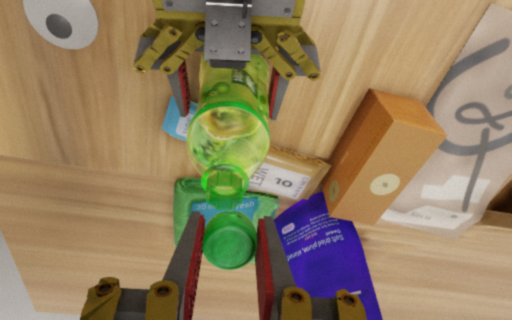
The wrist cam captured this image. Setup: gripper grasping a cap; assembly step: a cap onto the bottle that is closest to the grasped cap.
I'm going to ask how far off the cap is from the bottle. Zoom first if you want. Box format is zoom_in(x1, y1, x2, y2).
zoom_in(160, 150, 300, 290)
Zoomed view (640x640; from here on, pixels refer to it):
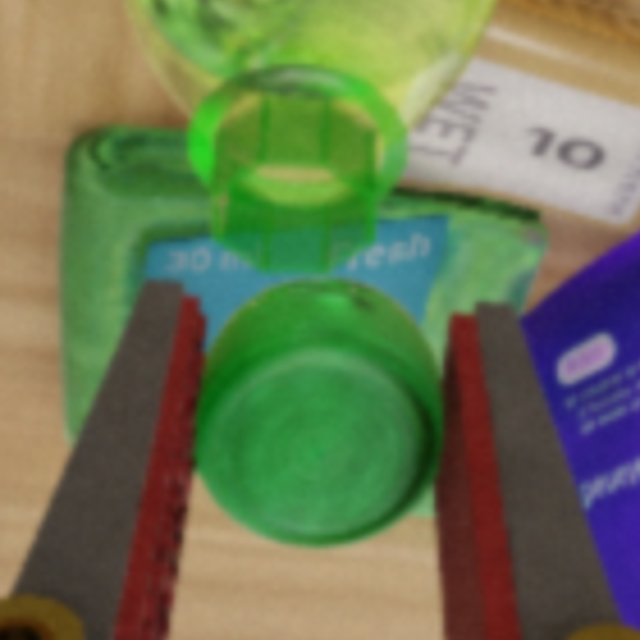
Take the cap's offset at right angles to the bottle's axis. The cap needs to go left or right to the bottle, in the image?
Left
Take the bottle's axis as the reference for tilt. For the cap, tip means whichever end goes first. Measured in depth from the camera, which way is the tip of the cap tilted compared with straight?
Away from the camera
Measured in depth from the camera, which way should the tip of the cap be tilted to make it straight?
Toward the camera
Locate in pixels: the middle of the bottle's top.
(293,218)
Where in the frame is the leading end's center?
(321,374)
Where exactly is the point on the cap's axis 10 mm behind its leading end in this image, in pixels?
(319,419)
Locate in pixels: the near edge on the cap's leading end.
(327,275)
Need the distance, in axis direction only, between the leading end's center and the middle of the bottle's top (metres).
0.026
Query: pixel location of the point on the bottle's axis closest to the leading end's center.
(282,370)
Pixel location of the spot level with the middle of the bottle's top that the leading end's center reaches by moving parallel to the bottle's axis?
(328,222)
